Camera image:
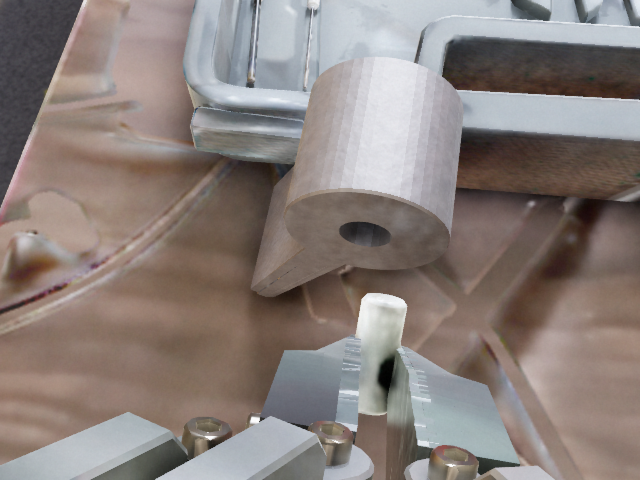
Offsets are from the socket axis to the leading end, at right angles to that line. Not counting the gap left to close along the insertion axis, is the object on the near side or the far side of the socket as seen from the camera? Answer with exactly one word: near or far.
near

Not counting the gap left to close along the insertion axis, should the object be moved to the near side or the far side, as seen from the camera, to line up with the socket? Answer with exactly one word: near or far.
far

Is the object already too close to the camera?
Yes

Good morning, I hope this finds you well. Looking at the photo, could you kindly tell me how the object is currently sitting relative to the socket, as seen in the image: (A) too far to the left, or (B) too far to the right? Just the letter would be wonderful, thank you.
B

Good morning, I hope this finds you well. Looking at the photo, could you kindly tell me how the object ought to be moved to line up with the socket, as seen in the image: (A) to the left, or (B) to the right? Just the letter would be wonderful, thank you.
A

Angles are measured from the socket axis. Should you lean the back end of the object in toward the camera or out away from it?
toward

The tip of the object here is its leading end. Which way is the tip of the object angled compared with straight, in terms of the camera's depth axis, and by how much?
Toward the camera, 33.9°
